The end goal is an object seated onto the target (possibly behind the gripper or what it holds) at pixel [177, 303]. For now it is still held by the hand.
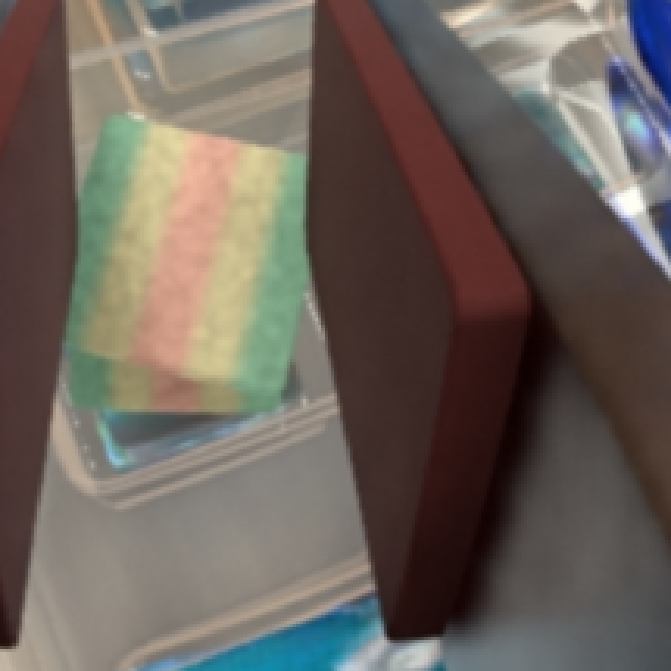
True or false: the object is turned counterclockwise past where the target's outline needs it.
False

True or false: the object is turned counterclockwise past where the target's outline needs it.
False

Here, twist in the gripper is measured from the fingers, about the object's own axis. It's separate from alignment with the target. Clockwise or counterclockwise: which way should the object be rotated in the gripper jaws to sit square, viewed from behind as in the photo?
Counterclockwise
